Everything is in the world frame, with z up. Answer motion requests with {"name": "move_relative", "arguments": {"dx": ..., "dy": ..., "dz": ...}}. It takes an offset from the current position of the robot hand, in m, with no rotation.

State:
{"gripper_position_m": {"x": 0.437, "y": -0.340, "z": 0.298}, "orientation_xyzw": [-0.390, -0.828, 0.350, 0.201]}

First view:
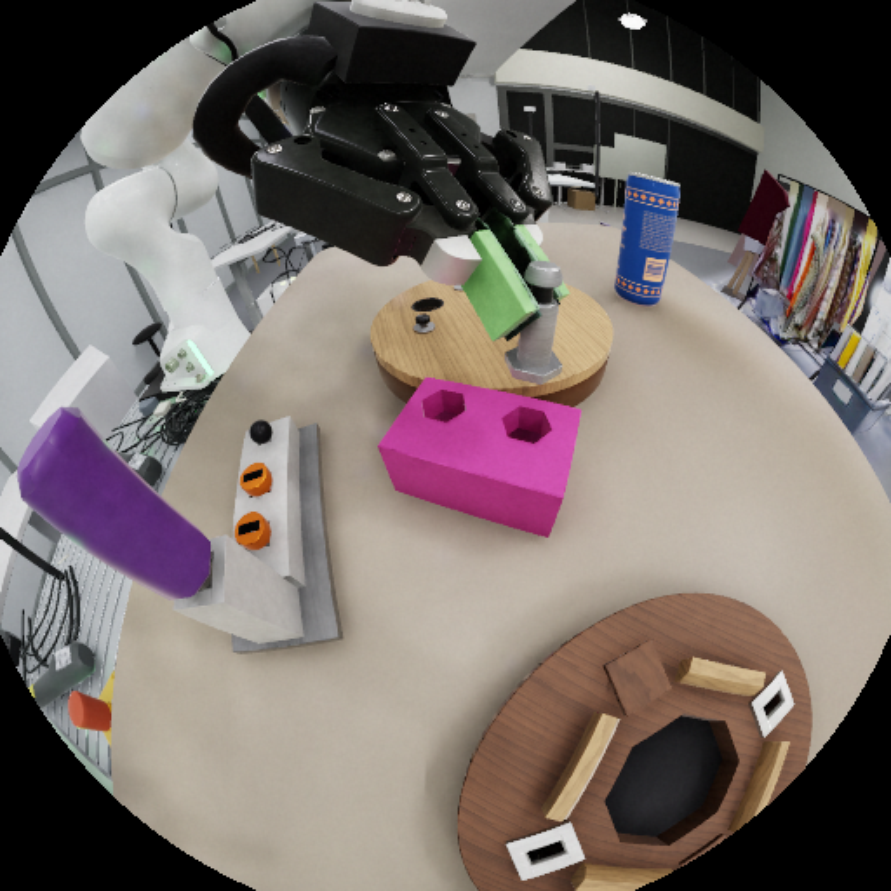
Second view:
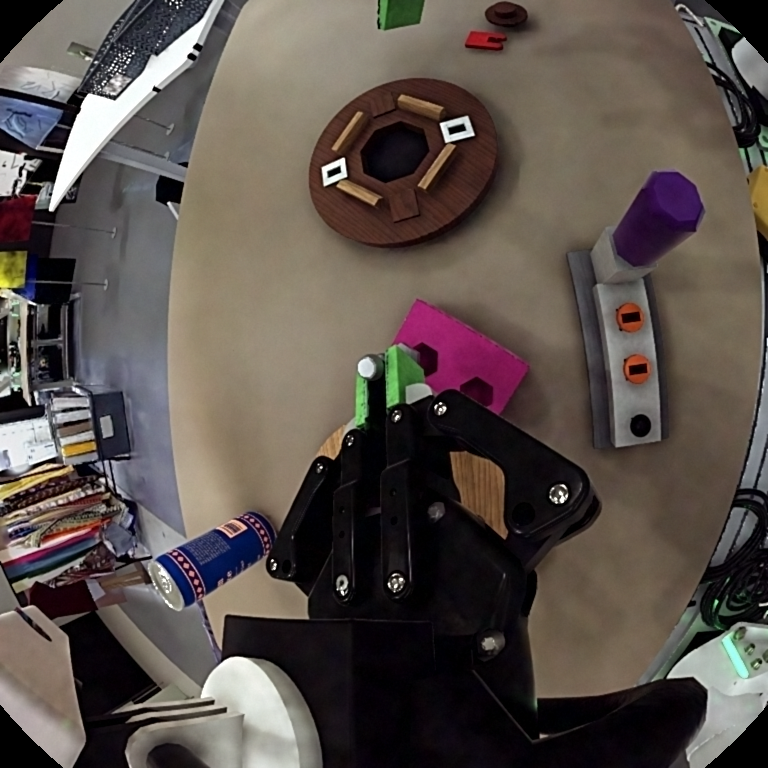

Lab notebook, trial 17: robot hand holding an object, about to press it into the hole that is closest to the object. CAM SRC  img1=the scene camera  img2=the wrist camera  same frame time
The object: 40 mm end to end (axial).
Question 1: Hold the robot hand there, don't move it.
{"name": "move_relative", "arguments": {"dx": 0.000, "dy": 0.000, "dz": 0.000}}
